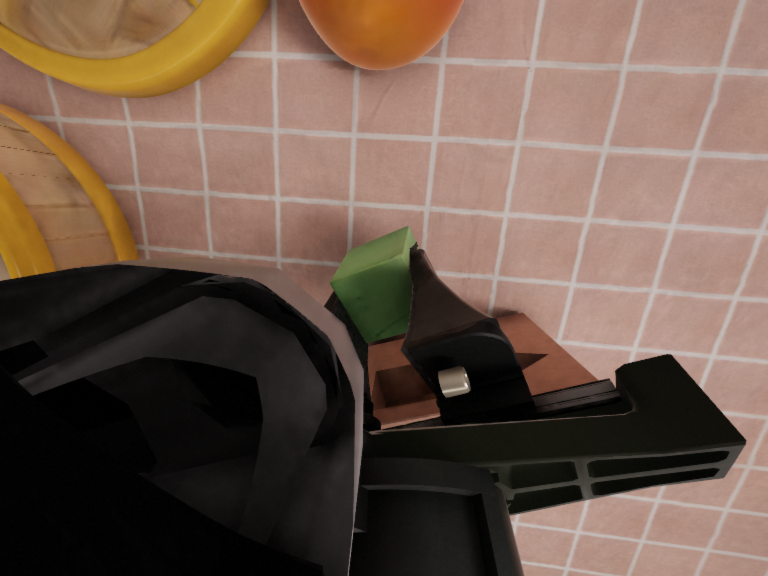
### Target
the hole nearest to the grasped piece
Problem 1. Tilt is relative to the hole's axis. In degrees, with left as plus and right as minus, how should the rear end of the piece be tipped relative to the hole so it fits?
-12°
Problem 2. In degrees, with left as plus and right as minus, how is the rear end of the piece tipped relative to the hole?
+12°
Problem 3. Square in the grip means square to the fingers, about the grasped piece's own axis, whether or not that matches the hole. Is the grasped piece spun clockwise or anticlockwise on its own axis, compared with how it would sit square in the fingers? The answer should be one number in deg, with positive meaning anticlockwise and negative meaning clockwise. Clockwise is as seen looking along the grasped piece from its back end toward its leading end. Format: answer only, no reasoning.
-4
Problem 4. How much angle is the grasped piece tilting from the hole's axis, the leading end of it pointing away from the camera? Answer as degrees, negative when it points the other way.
13
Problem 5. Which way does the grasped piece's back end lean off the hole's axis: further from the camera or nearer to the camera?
nearer
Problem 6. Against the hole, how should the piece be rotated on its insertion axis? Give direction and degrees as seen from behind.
Anticlockwise 11°
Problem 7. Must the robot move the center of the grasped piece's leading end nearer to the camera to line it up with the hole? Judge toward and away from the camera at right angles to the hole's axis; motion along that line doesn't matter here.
yes
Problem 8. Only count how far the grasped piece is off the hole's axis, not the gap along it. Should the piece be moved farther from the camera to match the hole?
No
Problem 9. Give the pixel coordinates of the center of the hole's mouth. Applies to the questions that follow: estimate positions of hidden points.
(405, 382)
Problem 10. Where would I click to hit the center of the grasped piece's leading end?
(402, 312)
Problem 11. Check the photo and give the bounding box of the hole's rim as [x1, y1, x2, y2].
[367, 358, 444, 411]
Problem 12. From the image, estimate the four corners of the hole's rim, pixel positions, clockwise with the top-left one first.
(376, 371), (437, 358), (444, 397), (367, 411)
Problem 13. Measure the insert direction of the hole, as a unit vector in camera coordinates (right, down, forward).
[0.26, 0.94, 0.22]
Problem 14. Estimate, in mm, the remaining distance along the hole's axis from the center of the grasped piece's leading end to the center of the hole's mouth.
36 mm
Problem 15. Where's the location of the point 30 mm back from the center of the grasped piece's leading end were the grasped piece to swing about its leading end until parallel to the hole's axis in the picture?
(386, 253)
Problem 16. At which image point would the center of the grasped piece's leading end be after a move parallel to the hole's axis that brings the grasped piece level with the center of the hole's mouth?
(420, 376)
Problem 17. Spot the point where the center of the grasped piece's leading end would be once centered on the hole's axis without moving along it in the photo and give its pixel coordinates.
(387, 318)
